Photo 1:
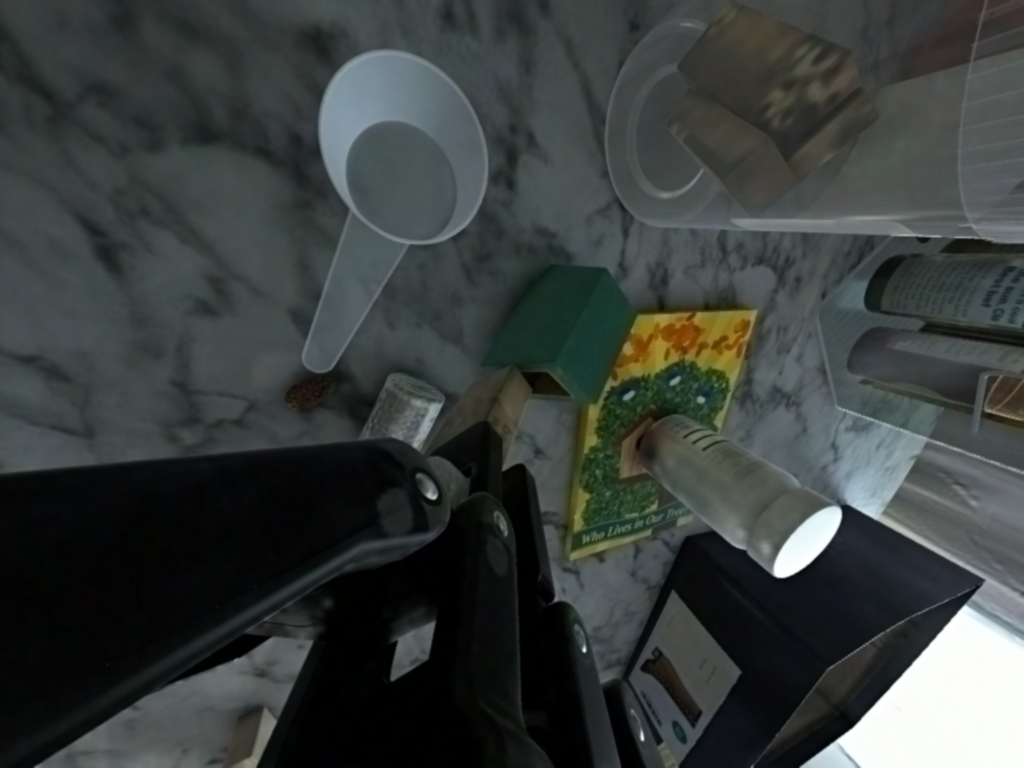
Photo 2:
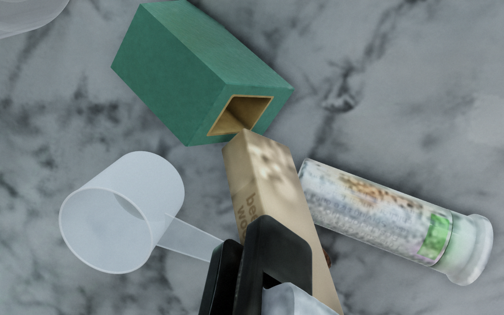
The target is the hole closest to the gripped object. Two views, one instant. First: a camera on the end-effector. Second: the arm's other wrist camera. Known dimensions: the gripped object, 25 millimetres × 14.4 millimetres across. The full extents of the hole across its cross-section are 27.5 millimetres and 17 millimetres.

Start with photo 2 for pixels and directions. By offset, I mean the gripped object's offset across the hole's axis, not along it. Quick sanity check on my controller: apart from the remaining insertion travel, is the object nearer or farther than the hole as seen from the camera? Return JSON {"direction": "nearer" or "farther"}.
{"direction": "farther"}
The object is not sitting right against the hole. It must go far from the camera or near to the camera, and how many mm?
Near to the camera, by 12.0 mm.
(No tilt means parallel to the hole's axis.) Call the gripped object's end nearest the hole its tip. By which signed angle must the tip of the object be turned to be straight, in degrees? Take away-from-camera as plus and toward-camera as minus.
-22°
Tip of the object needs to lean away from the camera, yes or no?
No
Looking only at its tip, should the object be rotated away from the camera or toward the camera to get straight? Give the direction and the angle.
Toward the camera, 22°
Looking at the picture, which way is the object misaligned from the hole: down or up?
Down
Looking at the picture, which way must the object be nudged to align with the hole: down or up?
Up
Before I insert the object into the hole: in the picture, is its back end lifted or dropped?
Dropped
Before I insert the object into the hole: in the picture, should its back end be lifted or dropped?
Lifted
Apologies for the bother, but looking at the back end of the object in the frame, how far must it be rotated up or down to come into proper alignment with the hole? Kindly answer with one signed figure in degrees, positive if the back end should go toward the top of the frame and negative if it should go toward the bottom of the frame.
+24°
